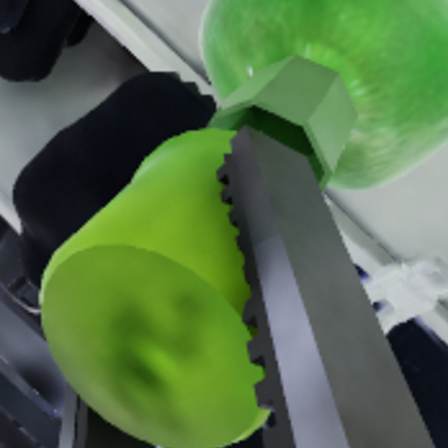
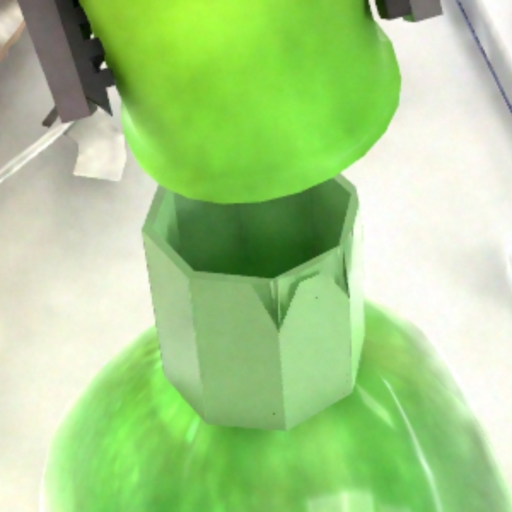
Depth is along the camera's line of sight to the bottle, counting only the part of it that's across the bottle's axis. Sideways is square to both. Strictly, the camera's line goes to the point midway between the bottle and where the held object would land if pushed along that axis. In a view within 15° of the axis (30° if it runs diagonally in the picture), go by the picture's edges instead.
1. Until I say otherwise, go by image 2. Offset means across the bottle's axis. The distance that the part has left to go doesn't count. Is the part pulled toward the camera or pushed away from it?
pushed
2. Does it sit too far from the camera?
Yes.
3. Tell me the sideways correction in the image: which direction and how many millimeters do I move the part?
Left, 2.7 mm
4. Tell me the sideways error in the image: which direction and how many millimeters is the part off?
Right, 2.7 mm
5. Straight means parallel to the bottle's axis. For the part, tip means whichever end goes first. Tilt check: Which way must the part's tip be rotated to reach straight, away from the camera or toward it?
The tip must be rotated 4° toward the camera.
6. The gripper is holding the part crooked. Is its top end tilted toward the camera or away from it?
toward
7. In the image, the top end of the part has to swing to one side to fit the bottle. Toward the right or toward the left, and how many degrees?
Toward the right, 8°
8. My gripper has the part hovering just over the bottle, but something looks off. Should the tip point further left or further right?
Further left.
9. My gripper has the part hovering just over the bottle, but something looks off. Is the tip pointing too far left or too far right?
Too far right.
